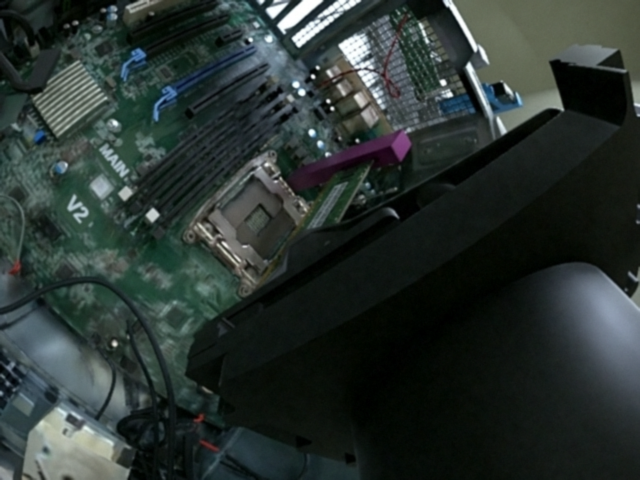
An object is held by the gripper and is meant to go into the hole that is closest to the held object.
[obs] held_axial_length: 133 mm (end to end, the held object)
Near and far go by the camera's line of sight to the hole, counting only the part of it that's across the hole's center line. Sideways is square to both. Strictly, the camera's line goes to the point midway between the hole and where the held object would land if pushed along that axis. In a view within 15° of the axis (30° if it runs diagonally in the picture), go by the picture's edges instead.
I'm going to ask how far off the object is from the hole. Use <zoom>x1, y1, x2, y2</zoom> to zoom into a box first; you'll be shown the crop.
<zoom>270, 110, 410, 250</zoom>
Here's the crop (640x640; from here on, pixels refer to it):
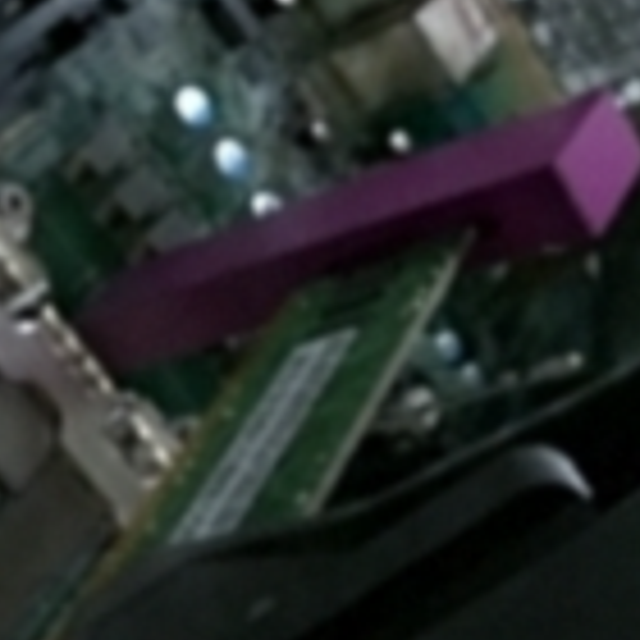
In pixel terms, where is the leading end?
(379, 263)
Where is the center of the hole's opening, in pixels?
(405, 250)
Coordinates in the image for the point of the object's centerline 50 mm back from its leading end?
(219, 513)
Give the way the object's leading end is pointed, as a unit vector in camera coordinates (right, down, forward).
[0.43, -0.71, 0.56]
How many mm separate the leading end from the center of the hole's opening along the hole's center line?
4.8 mm
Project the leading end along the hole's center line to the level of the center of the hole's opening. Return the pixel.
(395, 244)
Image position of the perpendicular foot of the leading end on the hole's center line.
(389, 269)
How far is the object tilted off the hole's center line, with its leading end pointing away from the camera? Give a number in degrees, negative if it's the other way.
+6.0
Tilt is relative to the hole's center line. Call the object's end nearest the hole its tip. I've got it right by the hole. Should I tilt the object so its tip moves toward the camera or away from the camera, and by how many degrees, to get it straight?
Tip toward the camera, 6.0°
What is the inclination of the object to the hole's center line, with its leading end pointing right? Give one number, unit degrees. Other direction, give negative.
-3.6
